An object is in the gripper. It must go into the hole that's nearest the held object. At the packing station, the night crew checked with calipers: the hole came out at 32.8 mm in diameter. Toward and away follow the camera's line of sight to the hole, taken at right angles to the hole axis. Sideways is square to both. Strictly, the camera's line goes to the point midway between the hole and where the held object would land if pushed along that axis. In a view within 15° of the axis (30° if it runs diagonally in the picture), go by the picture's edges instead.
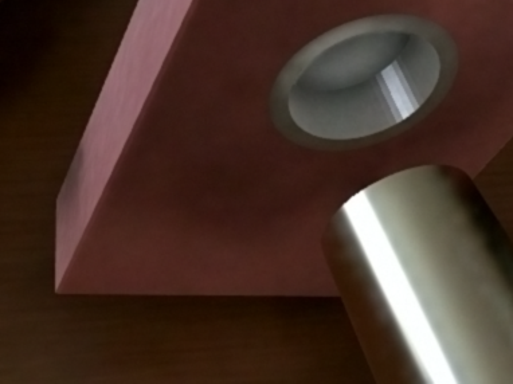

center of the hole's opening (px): (364, 88)
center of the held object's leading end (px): (398, 219)
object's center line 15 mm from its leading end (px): (436, 292)
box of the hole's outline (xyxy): [288, 30, 439, 138]
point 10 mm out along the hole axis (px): (381, 125)
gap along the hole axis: 24.6 mm
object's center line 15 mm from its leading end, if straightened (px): (429, 294)
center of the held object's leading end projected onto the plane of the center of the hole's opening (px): (357, 120)
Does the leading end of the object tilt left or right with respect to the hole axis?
left
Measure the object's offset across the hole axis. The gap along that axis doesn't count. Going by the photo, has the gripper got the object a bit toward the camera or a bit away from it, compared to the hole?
A bit away from the camera, 9.3 mm.
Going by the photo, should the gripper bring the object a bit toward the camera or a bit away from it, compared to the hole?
A bit toward the camera, 9.3 mm.
